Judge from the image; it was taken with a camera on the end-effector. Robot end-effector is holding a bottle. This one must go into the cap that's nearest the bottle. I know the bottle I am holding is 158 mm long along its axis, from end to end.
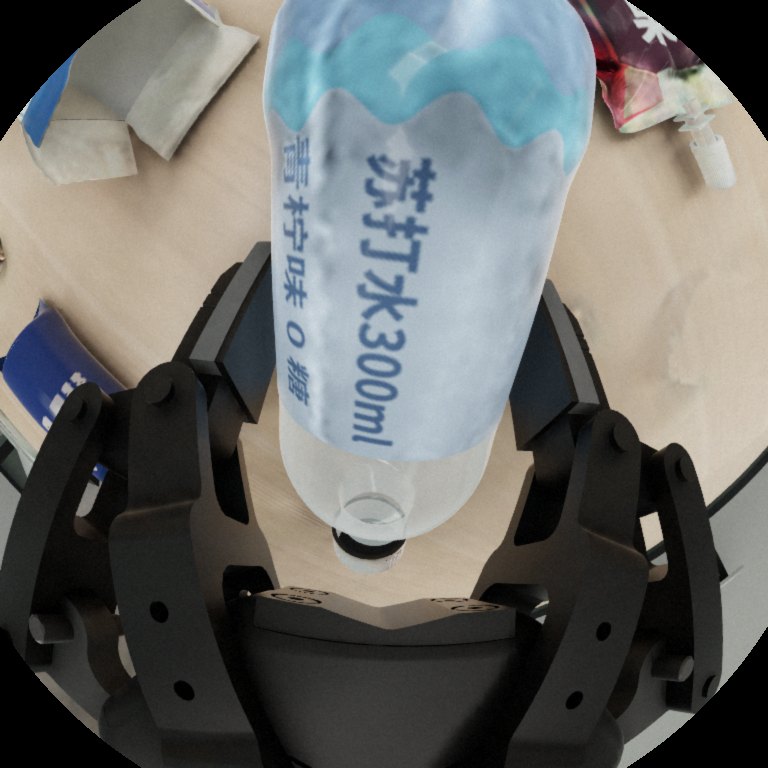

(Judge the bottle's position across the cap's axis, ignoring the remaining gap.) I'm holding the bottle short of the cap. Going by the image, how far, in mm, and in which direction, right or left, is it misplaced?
1.3 mm, right
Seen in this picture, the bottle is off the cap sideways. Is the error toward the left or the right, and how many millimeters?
Toward the right, 1.3 mm
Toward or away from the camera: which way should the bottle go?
Toward the camera
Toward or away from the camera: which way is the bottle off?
Away from the camera
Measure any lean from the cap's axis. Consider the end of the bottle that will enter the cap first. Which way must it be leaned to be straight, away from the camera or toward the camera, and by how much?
Toward the camera, 3°
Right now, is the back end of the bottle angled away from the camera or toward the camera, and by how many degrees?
Toward the camera, 3 degrees
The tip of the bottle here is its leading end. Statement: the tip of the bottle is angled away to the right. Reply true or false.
false
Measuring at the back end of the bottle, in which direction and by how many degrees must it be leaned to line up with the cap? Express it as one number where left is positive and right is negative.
+2°
